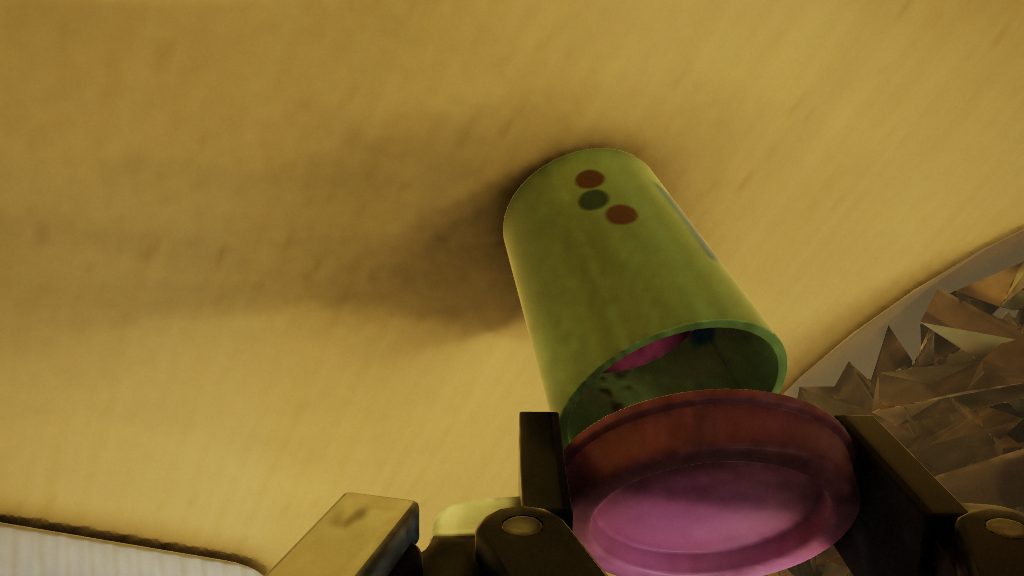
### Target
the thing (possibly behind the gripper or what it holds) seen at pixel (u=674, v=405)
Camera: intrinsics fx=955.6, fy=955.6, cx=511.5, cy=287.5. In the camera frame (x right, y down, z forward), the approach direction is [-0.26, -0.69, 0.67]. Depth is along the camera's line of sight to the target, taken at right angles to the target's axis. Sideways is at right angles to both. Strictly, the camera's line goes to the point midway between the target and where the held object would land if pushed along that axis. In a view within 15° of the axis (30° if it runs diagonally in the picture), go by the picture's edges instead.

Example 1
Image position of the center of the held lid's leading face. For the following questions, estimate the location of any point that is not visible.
(701, 473)
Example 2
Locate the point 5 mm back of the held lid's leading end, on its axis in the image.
(705, 500)
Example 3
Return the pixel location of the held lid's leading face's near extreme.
(664, 394)
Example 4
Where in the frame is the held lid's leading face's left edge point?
(561, 501)
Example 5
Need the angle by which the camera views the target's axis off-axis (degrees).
58.0
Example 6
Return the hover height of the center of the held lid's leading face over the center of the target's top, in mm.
18
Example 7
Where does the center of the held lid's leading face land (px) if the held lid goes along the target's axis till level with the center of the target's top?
(661, 390)
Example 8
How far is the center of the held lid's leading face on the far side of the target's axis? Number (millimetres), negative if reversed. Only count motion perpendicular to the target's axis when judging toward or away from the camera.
-6
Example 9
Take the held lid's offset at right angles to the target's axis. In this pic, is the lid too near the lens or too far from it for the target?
Too near
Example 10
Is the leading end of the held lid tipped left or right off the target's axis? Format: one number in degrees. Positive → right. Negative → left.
14.7
